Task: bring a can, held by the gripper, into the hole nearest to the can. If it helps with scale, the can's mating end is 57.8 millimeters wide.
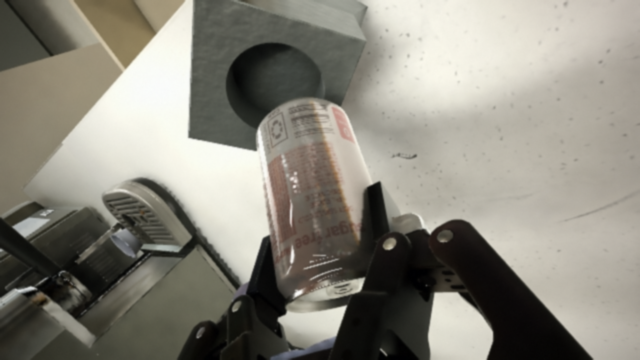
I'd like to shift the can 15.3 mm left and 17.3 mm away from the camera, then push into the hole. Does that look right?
Not yet. That move goes the wrong way. Swing the can's tail end 9.8° left and 13.9° toward the camera, pivoting on its leading end. Shift the can 15.3 mm left and 17.3 mm toward the camera. Then slide it straight in.

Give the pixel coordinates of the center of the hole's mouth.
(276, 93)

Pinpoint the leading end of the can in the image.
(301, 125)

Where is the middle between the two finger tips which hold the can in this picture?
(328, 218)

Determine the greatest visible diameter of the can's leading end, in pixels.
76

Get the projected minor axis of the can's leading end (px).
52

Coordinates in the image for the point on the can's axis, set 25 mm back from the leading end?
(309, 156)

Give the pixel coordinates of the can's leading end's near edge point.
(304, 95)

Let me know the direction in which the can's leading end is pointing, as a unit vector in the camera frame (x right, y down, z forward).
[-0.22, -0.82, 0.52]

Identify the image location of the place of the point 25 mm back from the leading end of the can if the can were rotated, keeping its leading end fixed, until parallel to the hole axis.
(302, 149)

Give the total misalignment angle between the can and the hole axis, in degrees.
17.0
